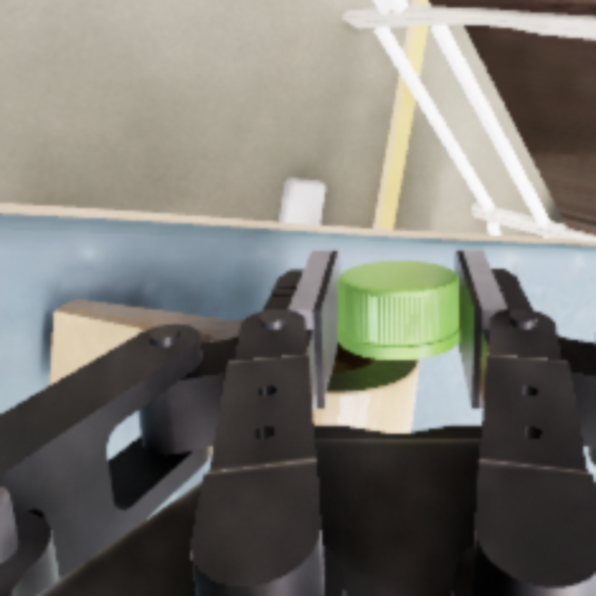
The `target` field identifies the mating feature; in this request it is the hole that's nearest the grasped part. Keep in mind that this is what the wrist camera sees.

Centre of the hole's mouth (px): [317, 345]
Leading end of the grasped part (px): [399, 336]
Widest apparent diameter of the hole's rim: 125 px
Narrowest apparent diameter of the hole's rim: 48 px
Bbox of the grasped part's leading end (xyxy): [338, 316, 460, 360]
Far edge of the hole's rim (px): [323, 324]
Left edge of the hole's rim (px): [255, 338]
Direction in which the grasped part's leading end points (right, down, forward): [0.01, 0.99, 0.11]
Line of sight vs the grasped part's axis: 70°
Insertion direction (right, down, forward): [-0.12, 0.99, 0.11]
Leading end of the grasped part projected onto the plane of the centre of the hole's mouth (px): [396, 356]
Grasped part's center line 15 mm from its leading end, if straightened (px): [406, 277]
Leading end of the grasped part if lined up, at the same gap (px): [319, 325]
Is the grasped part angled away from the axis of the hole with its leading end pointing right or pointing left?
Right
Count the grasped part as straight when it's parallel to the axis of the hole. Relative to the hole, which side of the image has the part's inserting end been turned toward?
Right
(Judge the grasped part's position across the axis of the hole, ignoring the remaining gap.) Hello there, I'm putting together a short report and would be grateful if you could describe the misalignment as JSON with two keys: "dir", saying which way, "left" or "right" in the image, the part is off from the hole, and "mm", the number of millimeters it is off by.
{"dir": "right", "mm": 19.8}
